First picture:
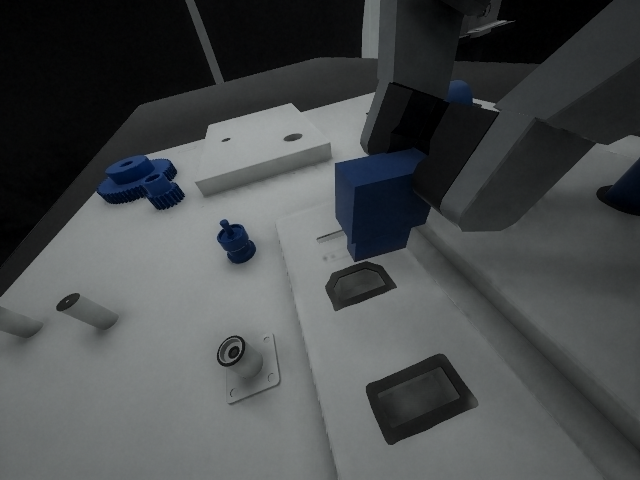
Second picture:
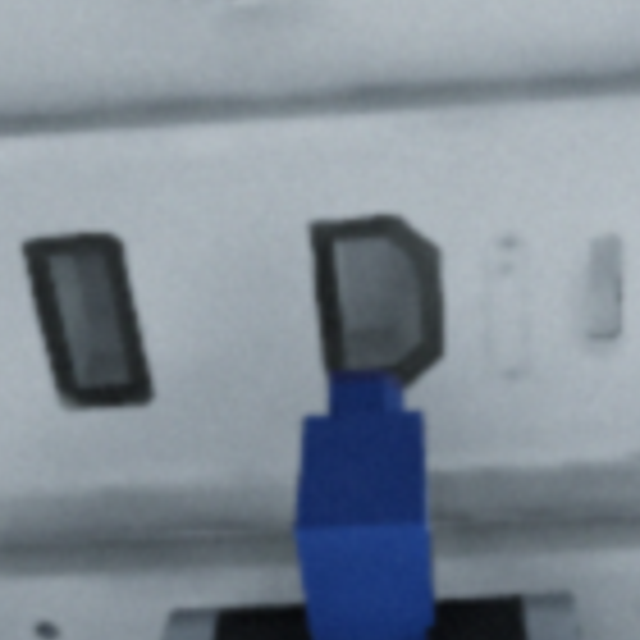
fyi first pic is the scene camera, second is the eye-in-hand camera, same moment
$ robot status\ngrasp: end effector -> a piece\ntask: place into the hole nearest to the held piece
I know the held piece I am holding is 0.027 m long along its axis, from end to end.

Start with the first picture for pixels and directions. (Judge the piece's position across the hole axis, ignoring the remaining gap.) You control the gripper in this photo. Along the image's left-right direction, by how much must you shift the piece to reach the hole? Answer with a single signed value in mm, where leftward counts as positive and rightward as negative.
+5.9 mm
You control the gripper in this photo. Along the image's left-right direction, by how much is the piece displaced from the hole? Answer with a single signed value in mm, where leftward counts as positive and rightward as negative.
-5.9 mm
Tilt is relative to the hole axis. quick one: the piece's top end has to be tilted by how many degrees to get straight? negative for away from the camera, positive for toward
+3°
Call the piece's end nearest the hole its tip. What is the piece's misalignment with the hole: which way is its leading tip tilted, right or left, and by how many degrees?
Left, 5 degrees
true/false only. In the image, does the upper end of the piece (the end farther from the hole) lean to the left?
false
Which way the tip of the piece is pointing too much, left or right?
It points too much to the left.
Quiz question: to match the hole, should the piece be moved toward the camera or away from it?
Toward it
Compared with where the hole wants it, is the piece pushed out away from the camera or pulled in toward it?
Pushed out
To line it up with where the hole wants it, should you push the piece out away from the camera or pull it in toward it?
Pull in
